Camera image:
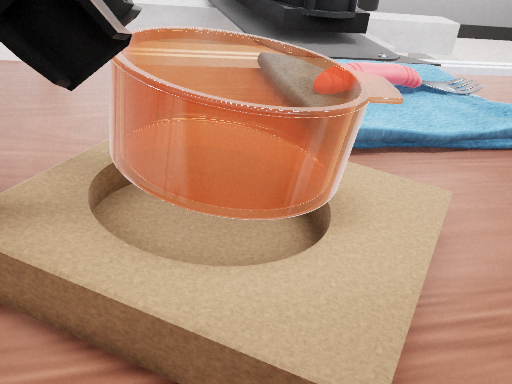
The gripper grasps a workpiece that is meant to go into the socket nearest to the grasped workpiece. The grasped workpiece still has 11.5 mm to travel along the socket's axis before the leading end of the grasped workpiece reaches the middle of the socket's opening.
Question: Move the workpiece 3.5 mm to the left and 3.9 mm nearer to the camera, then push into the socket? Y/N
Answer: No. Tilt the workpiece's back end 3 degrees to the left, pivoting on its bottom. Then make that move, and push it straight in.
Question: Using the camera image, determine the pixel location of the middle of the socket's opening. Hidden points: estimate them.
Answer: (212, 195)
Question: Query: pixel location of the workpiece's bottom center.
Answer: (225, 164)
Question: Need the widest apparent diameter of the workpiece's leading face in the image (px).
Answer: 226
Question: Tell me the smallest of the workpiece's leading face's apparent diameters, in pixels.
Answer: 96
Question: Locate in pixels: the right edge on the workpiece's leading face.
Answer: (334, 181)
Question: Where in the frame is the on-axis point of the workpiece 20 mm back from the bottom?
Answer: (234, 112)
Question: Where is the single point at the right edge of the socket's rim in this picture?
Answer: (330, 209)
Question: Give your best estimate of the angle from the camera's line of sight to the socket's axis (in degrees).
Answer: 62
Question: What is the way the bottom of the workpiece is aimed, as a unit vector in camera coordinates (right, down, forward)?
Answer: [-0.18, 0.87, 0.45]
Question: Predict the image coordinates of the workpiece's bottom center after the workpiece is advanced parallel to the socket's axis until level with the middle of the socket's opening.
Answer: (222, 192)
